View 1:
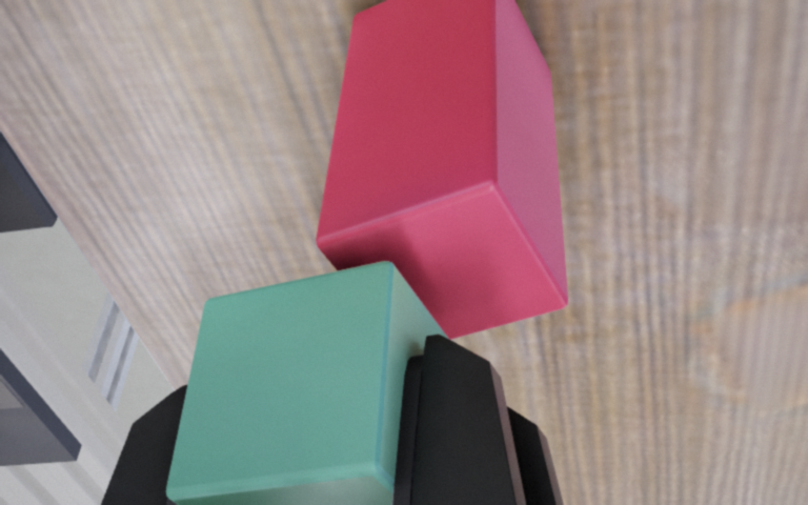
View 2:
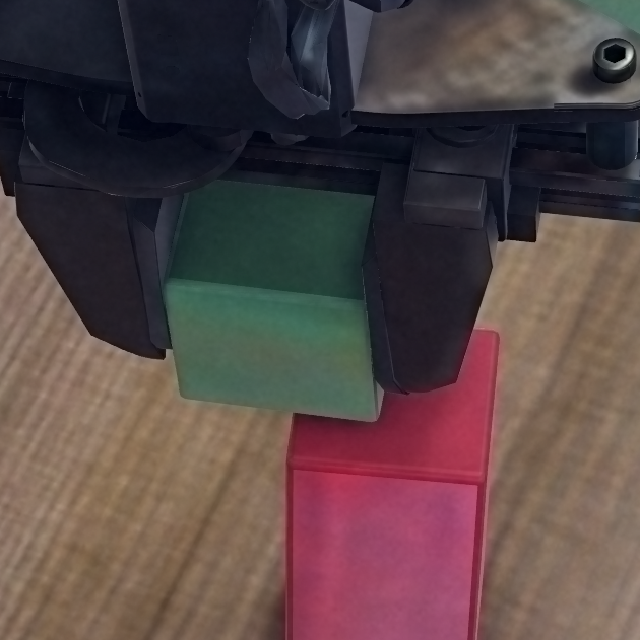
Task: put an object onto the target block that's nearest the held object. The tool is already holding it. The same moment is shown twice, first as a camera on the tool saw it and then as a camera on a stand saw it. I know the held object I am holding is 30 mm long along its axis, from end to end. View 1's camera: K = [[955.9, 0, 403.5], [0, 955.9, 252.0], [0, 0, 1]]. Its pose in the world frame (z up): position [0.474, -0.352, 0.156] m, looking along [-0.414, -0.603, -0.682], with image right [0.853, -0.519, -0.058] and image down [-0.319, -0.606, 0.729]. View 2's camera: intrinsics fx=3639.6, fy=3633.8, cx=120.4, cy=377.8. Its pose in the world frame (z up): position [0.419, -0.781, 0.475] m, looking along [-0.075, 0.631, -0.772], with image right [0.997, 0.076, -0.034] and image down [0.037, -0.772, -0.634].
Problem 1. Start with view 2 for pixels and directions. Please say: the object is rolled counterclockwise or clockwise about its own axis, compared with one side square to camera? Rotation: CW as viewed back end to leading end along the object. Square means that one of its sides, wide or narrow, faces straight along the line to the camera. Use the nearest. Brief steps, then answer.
Across its leading end, its midline runs from (198, 318) to (395, 342)
Square to the camera, that would run from (196, 341) to (396, 319)
So it's rolled about 16° clockwise
Answer: Clockwise

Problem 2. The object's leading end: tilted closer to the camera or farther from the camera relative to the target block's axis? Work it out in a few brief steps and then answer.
If it were straight, the object would be seen about 40° from end-on
It's seen about 34° from end-on
Its back end leans 40 - 34 = 6° closer to the camera, so its leading end points farther from the camera
Answer: Farther

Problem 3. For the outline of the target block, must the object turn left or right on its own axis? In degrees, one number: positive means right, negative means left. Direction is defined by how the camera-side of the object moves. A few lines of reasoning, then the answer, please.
Across its leading end, its midline runs from (198, 318) to (395, 342)
Matched to the target block, that would run from (197, 325) to (396, 335)
So it's rolled about 5° left
Answer: +5

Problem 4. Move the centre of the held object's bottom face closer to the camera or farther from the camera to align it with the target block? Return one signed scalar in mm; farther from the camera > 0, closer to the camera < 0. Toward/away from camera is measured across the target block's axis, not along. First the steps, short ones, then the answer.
View 2: leading end at (296, 330), target block at (394, 392)
View 1: leading end at (341, 329), target block at (444, 278)
Let g be the gap along the axis, d the offset away from view 2's camera, and s the offset to the right in view 2
s ≈ -14.5 mm
In view 2 it looks 8.6 mm out along the axis: 0.63 g + 0.77 d + 0.02 s = 8.6
In view 1 it looks 8.1 mm out along the axis: 0.75 g - 0.56 d - 0.35 s = 8.1
Solving: g = 7.9 mm, d = 5.1 mm
Answer: -5.1

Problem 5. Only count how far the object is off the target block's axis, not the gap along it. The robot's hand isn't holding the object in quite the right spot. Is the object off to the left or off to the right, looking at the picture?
It's off to the left.

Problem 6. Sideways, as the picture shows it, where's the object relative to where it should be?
Too far left

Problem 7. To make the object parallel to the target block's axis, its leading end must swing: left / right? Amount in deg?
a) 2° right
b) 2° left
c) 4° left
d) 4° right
c

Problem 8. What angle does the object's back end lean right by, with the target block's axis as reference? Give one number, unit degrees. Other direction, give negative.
-4

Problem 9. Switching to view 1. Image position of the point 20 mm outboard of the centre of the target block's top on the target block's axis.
(440, 389)

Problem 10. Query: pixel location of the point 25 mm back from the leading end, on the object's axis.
(324, 491)

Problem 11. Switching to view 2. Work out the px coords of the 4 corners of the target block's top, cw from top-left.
(305, 309), (501, 325), (487, 479), (284, 462)

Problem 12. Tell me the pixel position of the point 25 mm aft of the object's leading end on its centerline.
(285, 230)

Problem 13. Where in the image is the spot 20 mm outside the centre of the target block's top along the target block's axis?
(397, 304)

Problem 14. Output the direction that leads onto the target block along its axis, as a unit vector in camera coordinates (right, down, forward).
[0.03, 0.63, 0.77]

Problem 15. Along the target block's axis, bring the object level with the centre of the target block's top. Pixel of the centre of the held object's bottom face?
(296, 364)

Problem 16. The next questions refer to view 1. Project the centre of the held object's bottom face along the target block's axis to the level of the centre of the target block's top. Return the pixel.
(346, 289)
